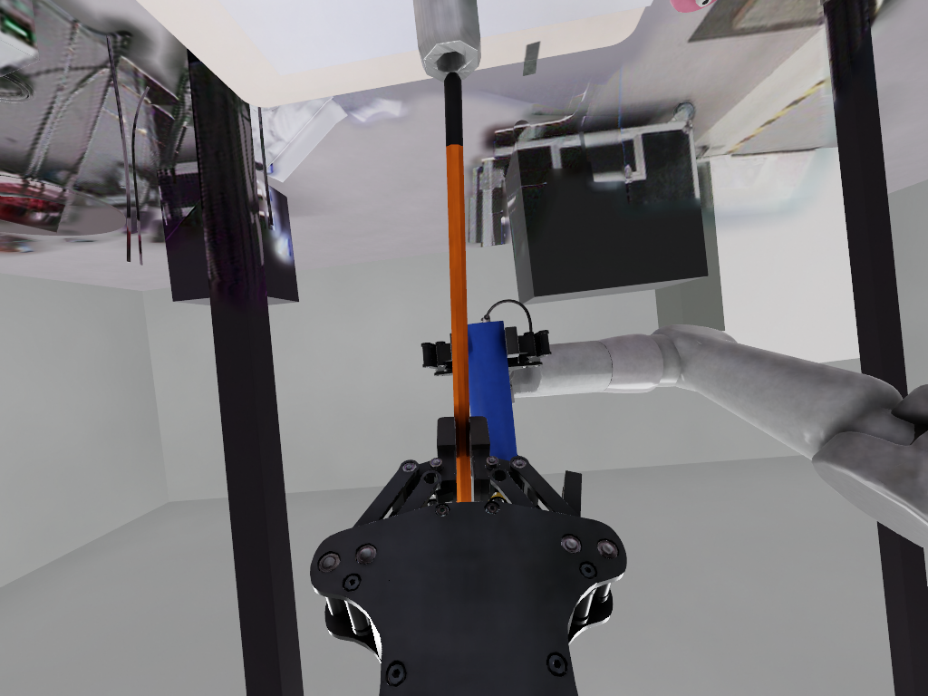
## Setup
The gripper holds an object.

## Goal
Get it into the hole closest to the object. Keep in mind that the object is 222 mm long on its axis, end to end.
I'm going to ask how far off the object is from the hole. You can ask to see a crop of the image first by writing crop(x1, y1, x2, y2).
crop(380, 40, 490, 150)
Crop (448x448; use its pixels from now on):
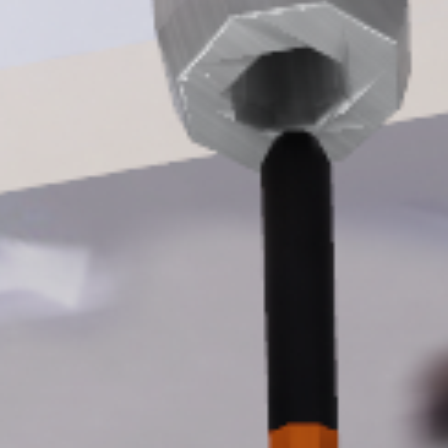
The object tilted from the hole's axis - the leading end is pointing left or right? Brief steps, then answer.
Leading end at (295, 140)
20 mm back along its center line: (300, 356)
If it were straight, that would be at (316, 344)
The difference has a component of 17.3 px left
At about 10.03 px/mm, that's 17.3 / 10.03 = 1.7 mm
Its tail end leans asin(1.7 / 20) = 5° that way, so its leading end points right
Answer: Right
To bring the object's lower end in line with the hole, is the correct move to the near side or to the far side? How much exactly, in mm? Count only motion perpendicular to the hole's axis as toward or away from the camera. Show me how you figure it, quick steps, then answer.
Leading end at (295, 140), hole at (291, 95)
Gap along the axis ≈ 2.3 mm
Pushed straight in, it lands at (292, 116)
Its miss has a component of 21.4 px to the far side
Scale that way ≈ 7.44 px/mm
Offset = 21.4 / 7.44 = 2.9 mm
Answer: 2.9 mm to the near side
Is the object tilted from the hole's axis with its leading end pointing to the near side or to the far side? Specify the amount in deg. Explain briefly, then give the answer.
Leading end at (295, 140)
20 mm back along its center line: (300, 356)
If it were straight, that would be at (316, 344)
The difference has a component of 12.5 px to the far side
At about 5.67 px/mm, that's 12.5 / 5.67 = 2.2 mm
Its tail end leans asin(2.2 / 20) = 6° that way, so its leading end points to the near side
Answer: 6° to the near side
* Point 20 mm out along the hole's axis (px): (313, 303)
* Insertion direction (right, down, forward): [-0.11, -0.99, -0.02]
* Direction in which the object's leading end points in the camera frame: [-0.02, -0.99, -0.14]
